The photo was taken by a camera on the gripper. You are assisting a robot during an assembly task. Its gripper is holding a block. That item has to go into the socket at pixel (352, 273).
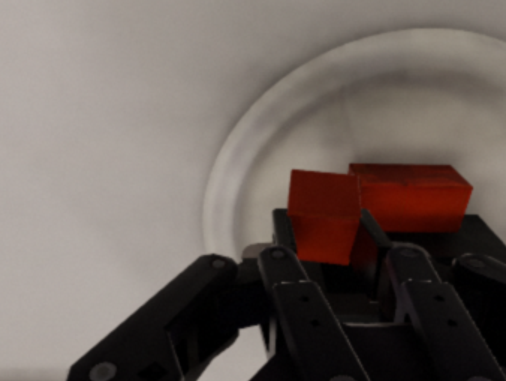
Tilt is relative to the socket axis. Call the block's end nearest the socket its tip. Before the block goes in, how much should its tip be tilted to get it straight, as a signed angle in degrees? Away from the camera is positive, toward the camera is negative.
-15°
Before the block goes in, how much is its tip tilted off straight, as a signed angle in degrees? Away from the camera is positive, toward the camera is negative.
+15°
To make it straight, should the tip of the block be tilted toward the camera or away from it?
The tip should be tilted 15° toward the camera.
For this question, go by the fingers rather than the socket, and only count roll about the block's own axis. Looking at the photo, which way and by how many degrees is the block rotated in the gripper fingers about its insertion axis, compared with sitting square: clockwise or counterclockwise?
clockwise, 7°
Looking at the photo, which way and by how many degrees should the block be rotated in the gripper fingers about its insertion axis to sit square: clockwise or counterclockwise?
counterclockwise, 7°
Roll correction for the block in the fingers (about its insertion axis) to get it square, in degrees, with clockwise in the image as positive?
-7°
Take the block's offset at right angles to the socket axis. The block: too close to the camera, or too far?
Too close
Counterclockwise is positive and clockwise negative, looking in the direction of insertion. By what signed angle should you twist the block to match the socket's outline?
+7°
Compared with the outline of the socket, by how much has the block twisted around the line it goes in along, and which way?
Clockwise, 7°.
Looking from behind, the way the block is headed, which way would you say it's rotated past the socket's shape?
Clockwise.
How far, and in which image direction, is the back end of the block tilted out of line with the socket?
4° to the right
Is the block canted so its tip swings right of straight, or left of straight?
Left
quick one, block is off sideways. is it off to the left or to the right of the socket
to the left
